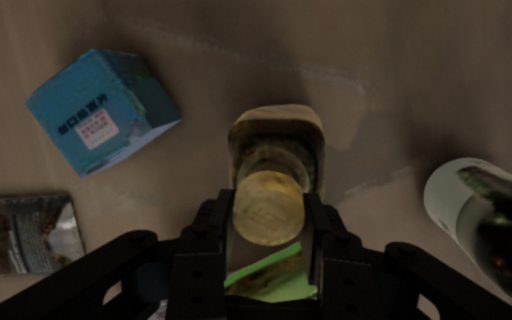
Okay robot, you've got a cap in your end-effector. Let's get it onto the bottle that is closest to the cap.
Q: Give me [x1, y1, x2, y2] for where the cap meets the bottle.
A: [230, 160, 330, 260]
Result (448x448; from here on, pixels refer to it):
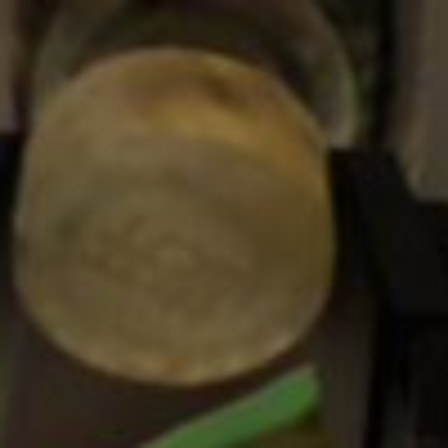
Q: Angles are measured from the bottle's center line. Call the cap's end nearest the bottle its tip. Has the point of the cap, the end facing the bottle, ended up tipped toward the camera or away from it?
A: Toward the camera
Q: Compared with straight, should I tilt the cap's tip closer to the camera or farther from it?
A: Farther from the camera.
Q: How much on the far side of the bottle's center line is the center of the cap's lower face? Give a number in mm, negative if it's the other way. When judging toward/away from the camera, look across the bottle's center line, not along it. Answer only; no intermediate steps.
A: 0
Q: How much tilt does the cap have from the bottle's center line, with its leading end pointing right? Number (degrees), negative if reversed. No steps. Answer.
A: -9
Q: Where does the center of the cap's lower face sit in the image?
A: [174, 173]
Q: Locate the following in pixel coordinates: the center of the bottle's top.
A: [177, 149]
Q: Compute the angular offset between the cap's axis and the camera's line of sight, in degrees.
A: 34°
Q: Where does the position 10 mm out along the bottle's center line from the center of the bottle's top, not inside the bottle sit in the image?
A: [169, 181]
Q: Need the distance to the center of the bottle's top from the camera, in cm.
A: 16.2 cm
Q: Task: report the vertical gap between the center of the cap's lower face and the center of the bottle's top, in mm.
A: 7 mm
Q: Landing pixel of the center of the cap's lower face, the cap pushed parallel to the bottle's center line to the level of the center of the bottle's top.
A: [179, 152]
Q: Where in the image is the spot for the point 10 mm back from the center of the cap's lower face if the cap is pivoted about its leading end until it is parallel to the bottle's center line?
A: [166, 209]
